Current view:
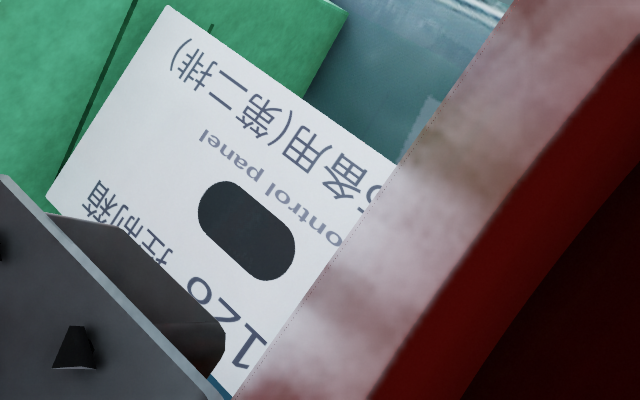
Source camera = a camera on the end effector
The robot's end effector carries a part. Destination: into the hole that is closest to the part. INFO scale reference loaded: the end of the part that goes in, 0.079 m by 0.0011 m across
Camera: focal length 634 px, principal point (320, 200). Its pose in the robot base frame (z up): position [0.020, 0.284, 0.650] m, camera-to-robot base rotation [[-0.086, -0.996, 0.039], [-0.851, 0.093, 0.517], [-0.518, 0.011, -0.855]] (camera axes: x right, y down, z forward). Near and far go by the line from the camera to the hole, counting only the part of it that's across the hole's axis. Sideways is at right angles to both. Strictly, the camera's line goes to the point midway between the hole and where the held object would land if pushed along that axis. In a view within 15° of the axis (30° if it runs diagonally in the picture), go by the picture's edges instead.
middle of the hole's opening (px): (91, 100)
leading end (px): (105, 102)
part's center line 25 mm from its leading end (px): (148, 140)
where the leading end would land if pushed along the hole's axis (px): (89, 87)
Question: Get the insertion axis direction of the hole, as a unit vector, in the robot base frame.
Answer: [0.65, 0.76, 0.00]
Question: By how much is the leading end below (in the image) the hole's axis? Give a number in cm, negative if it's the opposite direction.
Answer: -0.3
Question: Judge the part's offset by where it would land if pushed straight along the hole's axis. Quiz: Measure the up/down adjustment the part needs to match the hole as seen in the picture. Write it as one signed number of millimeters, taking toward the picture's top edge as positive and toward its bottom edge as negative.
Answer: -3 mm
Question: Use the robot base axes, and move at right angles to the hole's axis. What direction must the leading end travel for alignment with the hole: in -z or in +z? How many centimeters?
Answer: 0.3 cm -z
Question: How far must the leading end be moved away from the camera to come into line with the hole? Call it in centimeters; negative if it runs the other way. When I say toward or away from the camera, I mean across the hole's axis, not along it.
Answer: 0.5
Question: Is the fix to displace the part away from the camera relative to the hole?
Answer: Yes
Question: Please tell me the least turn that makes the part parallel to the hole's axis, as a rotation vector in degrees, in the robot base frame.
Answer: [0, 0, -1]
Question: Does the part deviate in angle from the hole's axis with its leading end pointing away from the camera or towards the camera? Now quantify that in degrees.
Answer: 1° away
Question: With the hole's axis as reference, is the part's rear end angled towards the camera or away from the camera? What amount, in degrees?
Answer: 1° towards
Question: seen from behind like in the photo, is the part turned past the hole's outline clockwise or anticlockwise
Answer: clockwise
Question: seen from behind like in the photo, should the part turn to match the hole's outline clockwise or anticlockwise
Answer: anticlockwise
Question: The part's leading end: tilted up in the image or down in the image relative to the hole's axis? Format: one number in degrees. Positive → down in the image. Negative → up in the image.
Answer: 1
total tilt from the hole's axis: 1°
